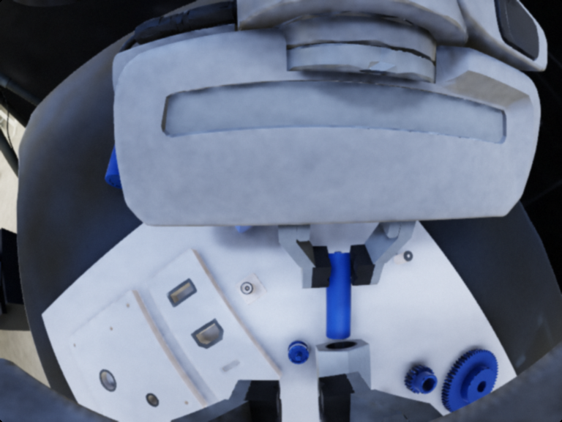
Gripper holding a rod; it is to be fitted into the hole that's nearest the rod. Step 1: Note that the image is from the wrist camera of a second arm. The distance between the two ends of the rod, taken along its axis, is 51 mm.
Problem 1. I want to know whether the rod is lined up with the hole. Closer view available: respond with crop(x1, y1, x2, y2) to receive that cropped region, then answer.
crop(270, 250, 390, 370)
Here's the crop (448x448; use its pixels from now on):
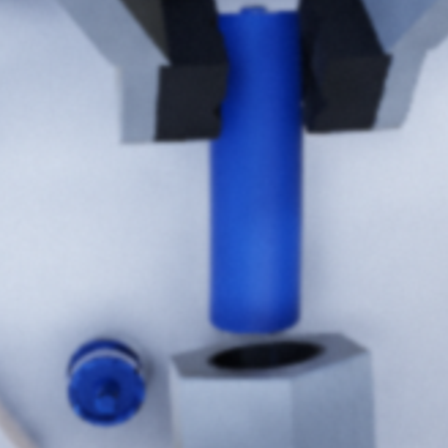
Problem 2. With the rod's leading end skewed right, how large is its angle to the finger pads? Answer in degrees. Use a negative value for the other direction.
0
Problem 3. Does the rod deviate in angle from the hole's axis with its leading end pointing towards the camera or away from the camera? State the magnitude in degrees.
8° away
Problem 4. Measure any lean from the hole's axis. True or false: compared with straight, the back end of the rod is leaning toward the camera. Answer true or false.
true
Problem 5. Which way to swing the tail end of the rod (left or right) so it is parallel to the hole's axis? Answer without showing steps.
left
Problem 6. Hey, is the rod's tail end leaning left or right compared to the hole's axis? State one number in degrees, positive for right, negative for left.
5
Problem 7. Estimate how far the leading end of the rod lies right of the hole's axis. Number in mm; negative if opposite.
-1
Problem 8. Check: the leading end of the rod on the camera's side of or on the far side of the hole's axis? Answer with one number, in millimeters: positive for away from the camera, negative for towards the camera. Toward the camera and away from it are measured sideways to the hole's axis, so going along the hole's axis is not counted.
7
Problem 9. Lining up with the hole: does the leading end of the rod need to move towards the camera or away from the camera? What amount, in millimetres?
7 mm towards
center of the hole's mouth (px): (266, 355)
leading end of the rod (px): (254, 322)
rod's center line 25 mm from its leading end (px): (256, 170)
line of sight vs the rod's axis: 71°
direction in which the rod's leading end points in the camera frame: [0.01, 0.98, -0.18]
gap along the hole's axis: 4 mm
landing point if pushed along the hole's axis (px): (256, 346)
